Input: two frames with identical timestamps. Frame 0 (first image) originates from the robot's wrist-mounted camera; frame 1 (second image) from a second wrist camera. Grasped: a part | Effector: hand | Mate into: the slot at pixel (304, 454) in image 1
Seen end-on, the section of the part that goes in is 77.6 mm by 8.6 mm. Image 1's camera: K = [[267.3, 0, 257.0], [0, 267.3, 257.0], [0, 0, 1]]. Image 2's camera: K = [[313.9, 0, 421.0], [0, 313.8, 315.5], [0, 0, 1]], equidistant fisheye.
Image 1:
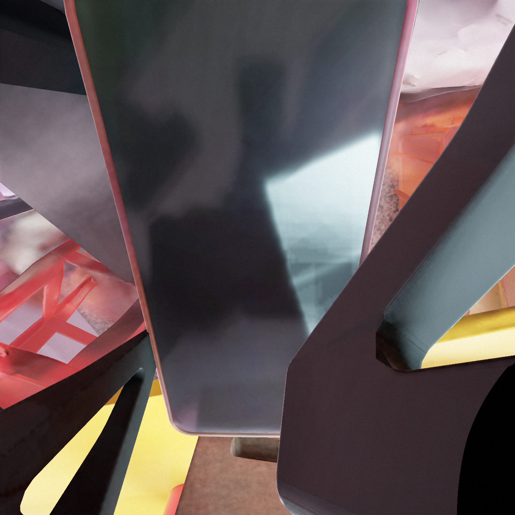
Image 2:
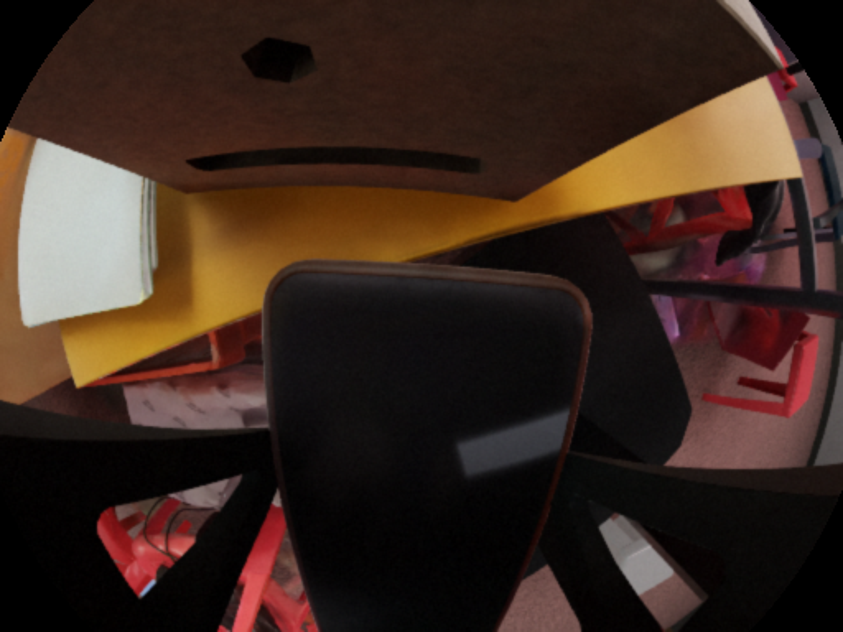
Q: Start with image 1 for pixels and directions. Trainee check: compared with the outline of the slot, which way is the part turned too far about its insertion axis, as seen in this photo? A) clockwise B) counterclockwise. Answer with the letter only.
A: B
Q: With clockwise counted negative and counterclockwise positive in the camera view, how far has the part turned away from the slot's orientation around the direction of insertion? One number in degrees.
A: +6°
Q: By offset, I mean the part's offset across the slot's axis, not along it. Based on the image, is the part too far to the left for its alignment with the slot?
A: Yes
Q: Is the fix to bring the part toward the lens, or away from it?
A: Away from the lens, 6 mm.
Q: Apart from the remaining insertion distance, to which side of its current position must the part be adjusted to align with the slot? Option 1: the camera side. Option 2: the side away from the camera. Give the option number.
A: 2
